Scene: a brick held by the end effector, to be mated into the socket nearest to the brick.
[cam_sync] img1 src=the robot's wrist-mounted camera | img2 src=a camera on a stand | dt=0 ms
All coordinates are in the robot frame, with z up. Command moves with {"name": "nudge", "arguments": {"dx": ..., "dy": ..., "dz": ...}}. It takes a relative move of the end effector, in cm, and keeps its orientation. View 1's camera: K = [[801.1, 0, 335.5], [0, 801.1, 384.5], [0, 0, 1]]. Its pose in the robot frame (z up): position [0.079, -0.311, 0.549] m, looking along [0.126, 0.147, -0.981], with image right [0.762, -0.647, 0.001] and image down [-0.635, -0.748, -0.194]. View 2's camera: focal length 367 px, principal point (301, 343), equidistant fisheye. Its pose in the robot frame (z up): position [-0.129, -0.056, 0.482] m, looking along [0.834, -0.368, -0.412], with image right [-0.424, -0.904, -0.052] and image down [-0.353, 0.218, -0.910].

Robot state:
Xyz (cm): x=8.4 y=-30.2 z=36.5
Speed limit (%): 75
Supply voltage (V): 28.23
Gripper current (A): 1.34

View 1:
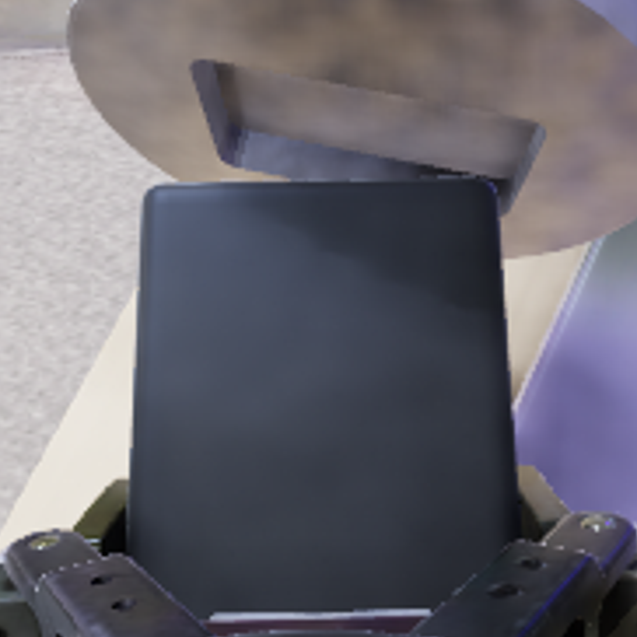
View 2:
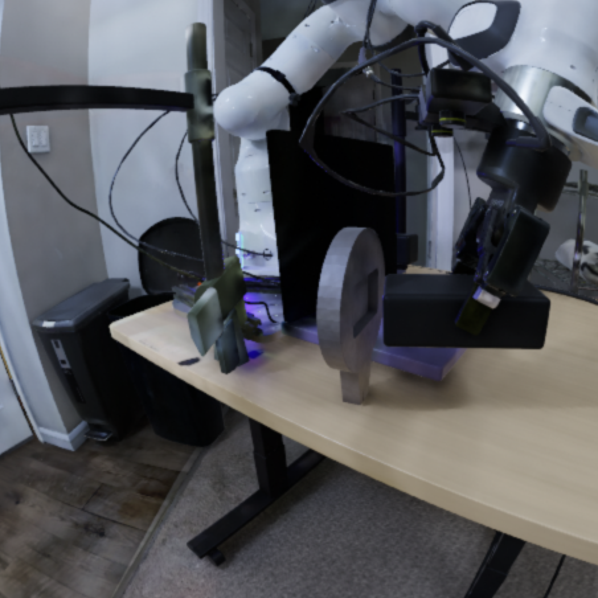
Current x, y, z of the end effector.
x=8.4 y=-30.2 z=36.5
